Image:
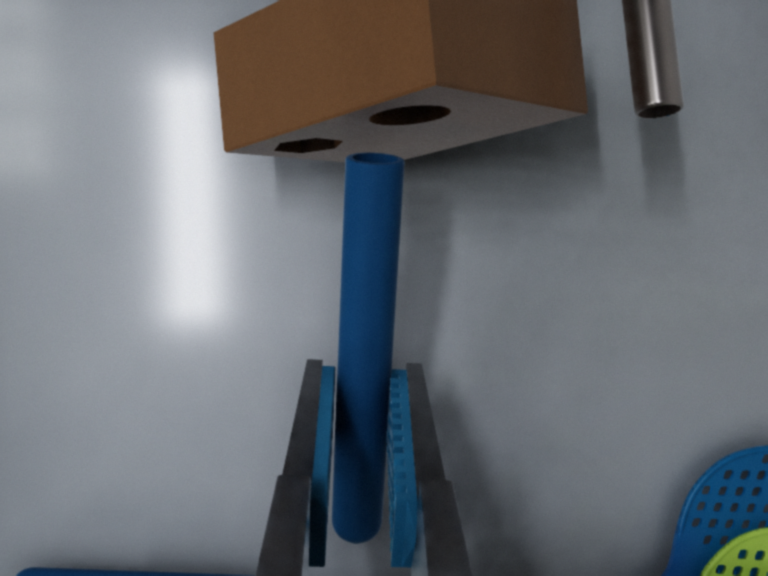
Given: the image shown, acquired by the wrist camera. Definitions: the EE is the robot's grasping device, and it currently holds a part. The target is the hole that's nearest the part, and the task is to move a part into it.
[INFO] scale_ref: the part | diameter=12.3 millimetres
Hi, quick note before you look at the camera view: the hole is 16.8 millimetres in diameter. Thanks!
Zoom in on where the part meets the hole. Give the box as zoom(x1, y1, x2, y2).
zoom(230, 50, 590, 410)
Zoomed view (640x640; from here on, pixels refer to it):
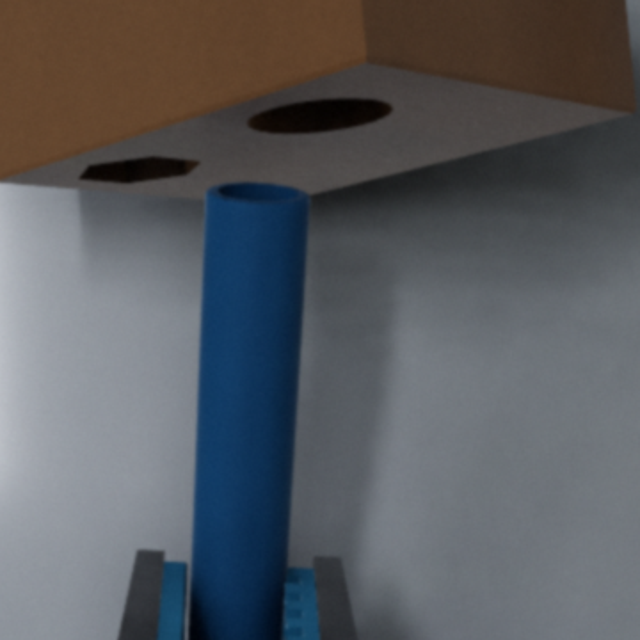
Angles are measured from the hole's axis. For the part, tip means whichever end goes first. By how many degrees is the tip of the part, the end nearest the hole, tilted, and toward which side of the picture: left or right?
9° to the right
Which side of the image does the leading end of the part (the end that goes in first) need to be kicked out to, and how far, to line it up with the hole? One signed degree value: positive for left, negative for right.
9°
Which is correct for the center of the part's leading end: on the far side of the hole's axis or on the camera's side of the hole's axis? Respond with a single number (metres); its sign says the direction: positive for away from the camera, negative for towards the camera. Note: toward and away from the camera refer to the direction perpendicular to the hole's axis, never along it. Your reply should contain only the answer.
0.002
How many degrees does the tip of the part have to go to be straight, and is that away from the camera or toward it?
22°, away from the camera
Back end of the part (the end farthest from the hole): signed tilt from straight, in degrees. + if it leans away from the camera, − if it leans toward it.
22°
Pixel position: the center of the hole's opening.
(319, 116)
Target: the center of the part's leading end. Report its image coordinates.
(258, 192)
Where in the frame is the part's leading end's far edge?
(261, 181)
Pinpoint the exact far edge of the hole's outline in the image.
(319, 132)
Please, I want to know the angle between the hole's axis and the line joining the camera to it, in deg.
78°
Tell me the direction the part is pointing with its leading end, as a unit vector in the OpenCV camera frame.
[0.05, -0.94, -0.35]
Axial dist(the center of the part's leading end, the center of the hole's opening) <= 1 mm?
No
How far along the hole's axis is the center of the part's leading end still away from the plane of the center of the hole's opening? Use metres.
0.008 m
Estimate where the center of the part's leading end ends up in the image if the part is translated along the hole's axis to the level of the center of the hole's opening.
(252, 127)
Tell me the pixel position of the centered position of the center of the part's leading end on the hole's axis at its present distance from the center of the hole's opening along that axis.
(325, 182)
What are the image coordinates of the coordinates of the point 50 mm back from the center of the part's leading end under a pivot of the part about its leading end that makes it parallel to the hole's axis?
(298, 619)
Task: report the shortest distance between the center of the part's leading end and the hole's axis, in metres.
0.008 m
